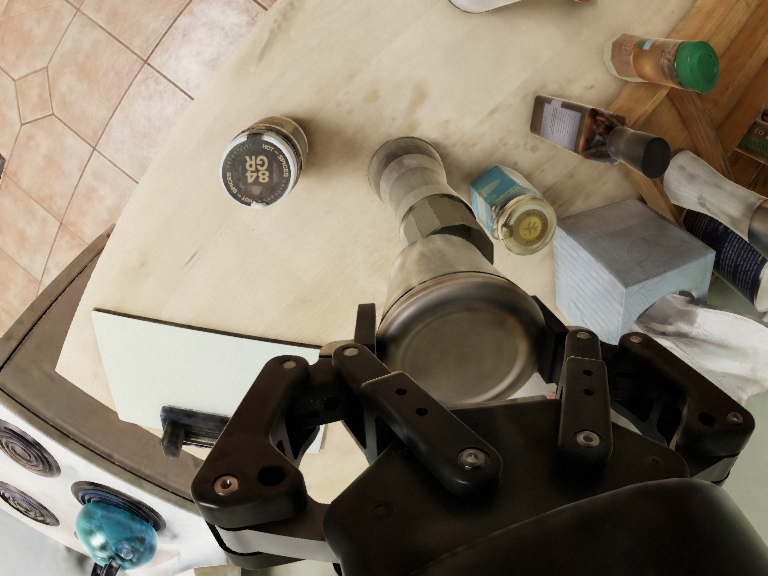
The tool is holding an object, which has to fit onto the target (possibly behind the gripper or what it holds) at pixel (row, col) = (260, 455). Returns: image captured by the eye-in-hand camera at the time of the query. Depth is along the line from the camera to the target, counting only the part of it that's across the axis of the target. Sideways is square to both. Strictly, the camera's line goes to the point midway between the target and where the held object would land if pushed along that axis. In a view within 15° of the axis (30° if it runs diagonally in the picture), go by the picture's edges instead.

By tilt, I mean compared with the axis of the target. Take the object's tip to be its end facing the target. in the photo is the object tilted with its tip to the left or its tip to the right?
right

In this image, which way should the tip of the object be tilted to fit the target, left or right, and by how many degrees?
Left, 2 degrees

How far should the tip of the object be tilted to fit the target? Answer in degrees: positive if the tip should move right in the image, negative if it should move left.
-2°

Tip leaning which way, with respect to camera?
Away from the camera.

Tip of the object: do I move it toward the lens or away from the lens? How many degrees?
Toward the lens, 4°

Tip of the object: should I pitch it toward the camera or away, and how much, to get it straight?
Toward, 4°

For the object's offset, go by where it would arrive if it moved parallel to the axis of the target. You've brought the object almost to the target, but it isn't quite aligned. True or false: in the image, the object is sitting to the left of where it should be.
True
